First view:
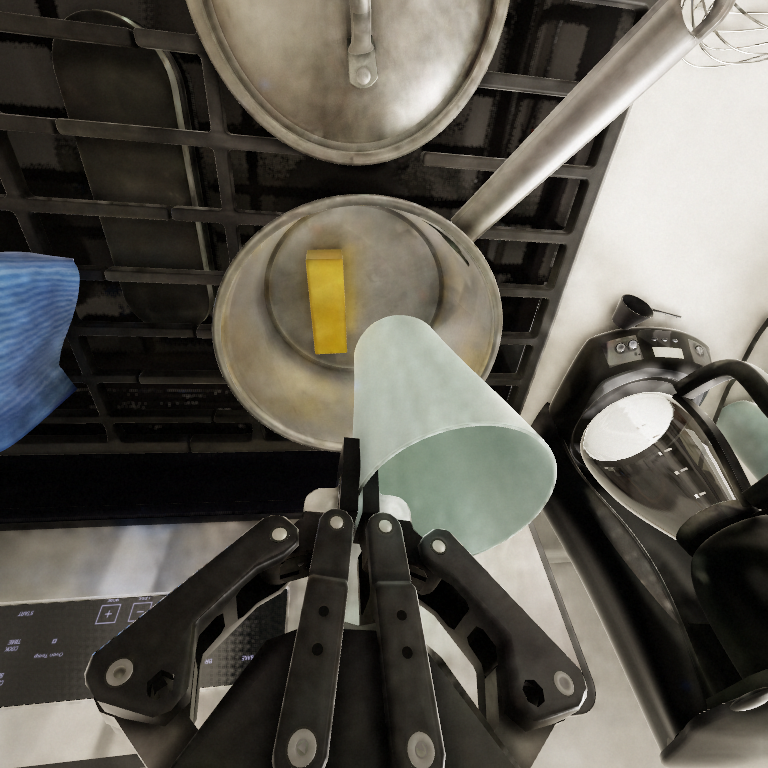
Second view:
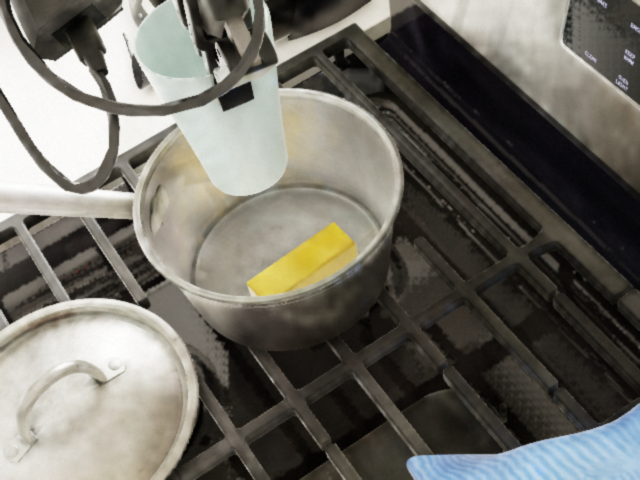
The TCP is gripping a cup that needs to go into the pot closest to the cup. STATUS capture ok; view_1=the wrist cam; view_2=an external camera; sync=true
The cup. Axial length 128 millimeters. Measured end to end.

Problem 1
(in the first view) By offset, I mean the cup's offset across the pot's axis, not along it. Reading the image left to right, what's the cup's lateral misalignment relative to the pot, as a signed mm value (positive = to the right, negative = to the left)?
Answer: +21.6 mm

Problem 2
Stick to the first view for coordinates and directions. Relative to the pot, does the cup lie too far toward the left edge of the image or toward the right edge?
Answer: It lies too far toward the right edge.

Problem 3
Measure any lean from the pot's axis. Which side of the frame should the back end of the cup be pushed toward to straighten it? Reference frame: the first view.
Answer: Left

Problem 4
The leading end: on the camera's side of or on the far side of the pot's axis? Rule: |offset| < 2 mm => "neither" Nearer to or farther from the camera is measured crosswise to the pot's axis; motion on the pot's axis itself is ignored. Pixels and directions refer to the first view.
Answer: far side
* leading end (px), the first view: x=395, y=352
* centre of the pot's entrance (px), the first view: x=363, y=350
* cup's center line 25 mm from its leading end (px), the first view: x=403, y=371
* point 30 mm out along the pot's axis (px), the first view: x=366, y=374
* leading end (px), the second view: x=249, y=167
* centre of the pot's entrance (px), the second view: x=266, y=187
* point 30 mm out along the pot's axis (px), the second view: x=258, y=160
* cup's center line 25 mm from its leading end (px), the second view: x=240, y=143
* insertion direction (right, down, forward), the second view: [0.14, 0.58, 0.80]
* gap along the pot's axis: 2.7 mm
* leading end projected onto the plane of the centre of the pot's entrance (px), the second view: x=249, y=169
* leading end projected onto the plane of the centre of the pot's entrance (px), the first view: x=395, y=350
